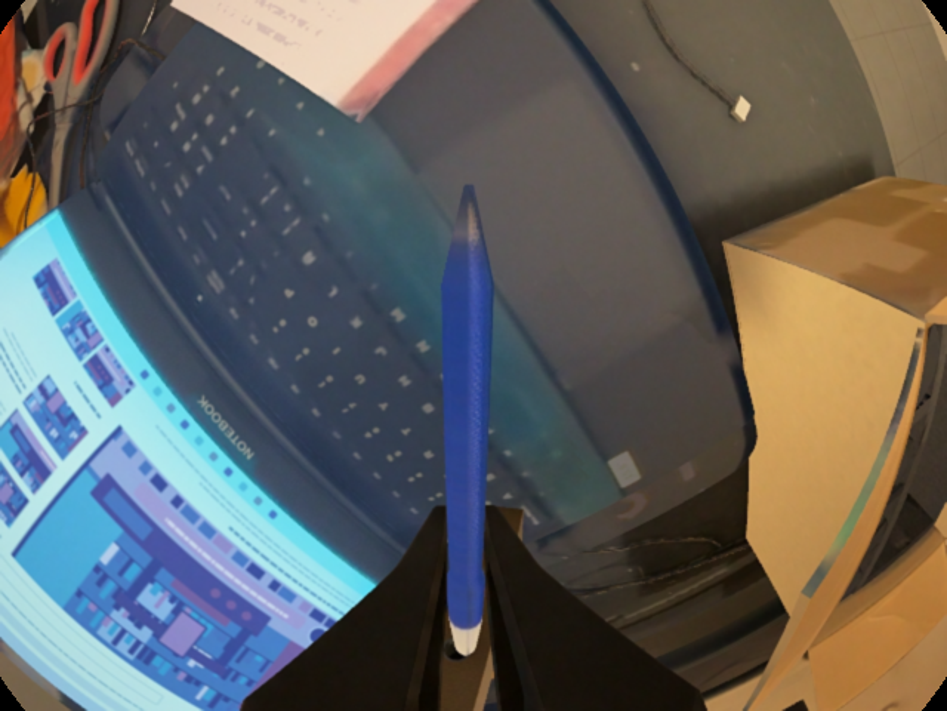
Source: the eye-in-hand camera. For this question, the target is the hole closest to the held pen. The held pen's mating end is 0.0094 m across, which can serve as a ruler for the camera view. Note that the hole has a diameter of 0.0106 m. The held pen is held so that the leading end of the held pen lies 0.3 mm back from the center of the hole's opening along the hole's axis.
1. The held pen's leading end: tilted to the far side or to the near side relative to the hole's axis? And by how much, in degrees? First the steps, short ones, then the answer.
If it were straight, the held pen would be seen about 23° from end-on
It's seen about 23° from end-on
Its back end leans 23 - 23 = 0°
=> 0 degrees
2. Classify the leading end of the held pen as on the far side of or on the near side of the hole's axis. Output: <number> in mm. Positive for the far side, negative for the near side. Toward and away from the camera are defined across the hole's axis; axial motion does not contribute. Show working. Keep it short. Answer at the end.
Leading end at x=465, y=652, hole at x=456, y=649
Gap along the axis ≈ 0.3 mm
Pushed straight in, it lands at x=465, y=653
Its miss has a component of 5.1 px to the near side
Scale that way ≈ 2.02 px/mm
Offset = 5.1 / 2.02 = 2.5 mm
=> -2.5
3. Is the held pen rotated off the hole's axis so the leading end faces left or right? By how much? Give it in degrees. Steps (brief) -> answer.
Leading end at x=465, y=652
50 mm back along its center line: x=465, y=595
If it were straight, that would be at x=455, y=594
The difference has a component of 9.9 px right
At about 3.11 px/mm, that's 9.9 / 3.11 = 3.2 mm
Its back end leans asin(3.2 / 50) = 4° that way, so its leading end points left
=> left, 4 degrees
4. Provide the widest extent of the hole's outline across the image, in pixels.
25 px
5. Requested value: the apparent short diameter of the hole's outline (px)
21 px
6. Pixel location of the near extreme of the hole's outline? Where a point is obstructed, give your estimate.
x=458, y=659
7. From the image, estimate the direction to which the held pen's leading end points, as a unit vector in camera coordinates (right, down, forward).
[-0.01, 0.92, 0.40]
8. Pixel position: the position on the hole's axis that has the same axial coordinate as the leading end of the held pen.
x=456, y=649
